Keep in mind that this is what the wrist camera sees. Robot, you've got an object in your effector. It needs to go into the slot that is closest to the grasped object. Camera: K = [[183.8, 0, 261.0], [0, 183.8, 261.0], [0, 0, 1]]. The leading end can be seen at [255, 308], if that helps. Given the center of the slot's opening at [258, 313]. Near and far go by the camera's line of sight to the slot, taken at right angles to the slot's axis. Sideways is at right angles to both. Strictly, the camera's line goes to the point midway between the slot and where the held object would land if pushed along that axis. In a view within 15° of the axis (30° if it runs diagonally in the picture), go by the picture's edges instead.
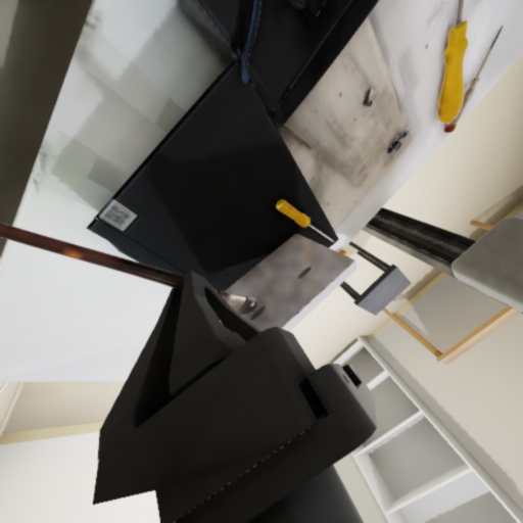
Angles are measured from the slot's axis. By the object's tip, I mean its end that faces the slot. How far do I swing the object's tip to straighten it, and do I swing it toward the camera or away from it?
14.6°, toward the camera

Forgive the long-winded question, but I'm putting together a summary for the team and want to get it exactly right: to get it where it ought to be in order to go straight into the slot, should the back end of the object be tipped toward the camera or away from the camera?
Away

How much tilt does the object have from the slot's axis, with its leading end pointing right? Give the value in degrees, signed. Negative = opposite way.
14.6

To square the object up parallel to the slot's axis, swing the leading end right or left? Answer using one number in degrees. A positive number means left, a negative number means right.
14.6
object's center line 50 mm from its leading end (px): [228, 299]
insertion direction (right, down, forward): [0.39, 0.67, 0.63]
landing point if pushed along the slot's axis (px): [259, 313]
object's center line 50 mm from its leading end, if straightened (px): [232, 281]
